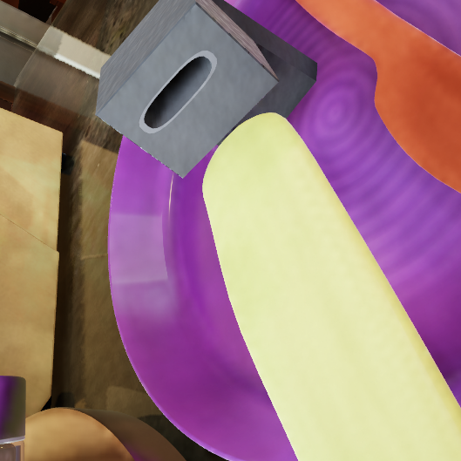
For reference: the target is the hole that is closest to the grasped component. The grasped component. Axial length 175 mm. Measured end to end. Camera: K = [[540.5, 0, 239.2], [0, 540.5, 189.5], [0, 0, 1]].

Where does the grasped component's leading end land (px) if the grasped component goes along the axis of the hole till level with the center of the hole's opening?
(209, 75)
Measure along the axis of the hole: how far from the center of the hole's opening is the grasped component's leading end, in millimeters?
31.5 mm
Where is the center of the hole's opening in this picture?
(177, 93)
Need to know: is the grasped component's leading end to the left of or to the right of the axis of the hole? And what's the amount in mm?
right, 8.1 mm
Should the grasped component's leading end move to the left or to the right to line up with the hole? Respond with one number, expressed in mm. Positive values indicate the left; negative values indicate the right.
8.1
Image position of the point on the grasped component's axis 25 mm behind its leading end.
(272, 217)
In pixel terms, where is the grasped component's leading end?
(232, 138)
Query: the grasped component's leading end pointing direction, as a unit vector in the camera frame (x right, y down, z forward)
[-0.23, -0.52, 0.83]
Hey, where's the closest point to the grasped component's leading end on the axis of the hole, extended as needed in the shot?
(190, 160)
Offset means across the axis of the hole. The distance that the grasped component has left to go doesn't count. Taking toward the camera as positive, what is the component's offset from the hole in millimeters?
2.0 mm
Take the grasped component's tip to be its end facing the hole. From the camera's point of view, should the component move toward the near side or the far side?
Toward the far side.
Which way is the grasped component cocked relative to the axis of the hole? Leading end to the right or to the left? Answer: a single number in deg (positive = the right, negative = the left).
-3.4
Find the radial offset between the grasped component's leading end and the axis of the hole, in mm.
8.3 mm
